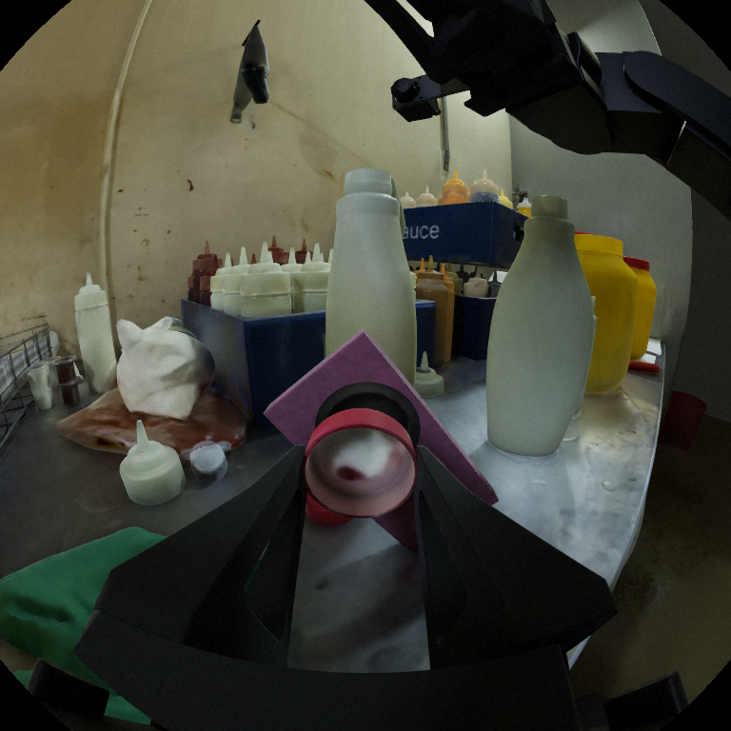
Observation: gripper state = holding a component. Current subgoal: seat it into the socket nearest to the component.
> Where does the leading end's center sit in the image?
[360, 453]

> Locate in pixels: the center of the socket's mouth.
[367, 431]

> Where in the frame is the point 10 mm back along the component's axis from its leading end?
[360, 469]

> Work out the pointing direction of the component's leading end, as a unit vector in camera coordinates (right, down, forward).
[0.00, -0.28, 0.96]

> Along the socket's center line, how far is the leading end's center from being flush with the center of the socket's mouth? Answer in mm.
33.0 mm

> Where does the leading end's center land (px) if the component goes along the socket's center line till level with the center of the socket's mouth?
[363, 414]

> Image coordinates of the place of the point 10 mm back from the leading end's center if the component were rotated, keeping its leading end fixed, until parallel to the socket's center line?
[359, 469]

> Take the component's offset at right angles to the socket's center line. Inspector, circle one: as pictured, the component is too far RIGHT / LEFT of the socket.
Left

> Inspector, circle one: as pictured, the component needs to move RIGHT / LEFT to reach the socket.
Right

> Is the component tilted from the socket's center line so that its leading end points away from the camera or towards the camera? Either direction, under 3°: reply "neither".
neither

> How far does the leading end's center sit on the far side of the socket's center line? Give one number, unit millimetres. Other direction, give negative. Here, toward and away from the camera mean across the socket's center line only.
-9.0

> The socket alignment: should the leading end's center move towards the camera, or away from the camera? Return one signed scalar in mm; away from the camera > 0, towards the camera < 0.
9.0

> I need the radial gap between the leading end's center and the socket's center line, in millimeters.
9.3 mm
